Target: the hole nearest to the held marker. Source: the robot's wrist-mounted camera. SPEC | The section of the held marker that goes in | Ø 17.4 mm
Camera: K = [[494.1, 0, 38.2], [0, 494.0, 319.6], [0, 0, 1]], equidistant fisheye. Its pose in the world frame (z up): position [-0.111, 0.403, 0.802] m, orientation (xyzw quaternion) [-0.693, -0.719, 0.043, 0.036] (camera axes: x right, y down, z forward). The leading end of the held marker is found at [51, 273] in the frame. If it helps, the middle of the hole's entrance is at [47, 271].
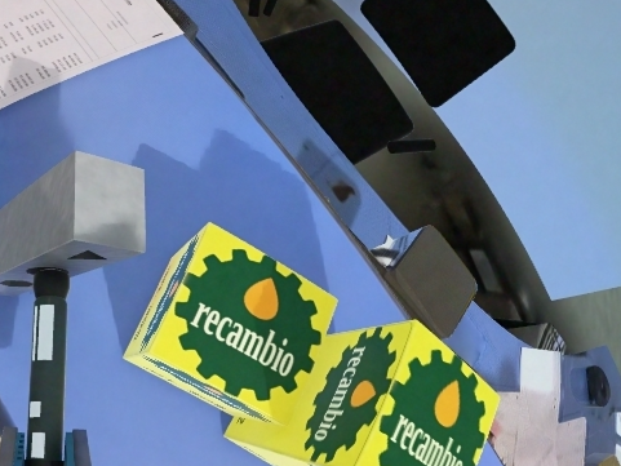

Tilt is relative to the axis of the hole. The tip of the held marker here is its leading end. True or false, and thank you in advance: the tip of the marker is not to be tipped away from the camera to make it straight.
True
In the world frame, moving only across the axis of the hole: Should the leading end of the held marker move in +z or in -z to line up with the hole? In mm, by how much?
Can't tell exactly from this view: probably between 11.0 mm -z and 3.0 mm +z. A closer look or another angle would help.
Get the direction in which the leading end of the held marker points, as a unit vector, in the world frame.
[-0.99, 0.01, -0.17]
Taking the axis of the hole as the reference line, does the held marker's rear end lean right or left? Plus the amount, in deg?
0.4 degrees left
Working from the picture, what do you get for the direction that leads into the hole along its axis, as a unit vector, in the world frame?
[-1.00, 0.00, 0.00]
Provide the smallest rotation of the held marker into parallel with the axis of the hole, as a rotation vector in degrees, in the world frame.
[0, 10, 0]
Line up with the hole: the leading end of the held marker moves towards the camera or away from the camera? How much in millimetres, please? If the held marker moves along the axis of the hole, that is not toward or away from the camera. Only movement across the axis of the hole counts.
Unclear from this view: somewhere between 2.0 mm towards and 11.0 mm away. I'd look again from closer, or from another side.
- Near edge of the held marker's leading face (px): [52, 267]
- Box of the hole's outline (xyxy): [25, 267, 69, 276]
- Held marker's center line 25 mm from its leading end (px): [49, 323]
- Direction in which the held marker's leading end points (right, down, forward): [0.04, -0.96, 0.28]
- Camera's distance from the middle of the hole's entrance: 24.0 cm
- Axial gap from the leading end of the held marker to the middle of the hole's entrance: 1.5 mm
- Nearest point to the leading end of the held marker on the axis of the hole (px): [47, 275]
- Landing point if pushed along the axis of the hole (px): [51, 270]
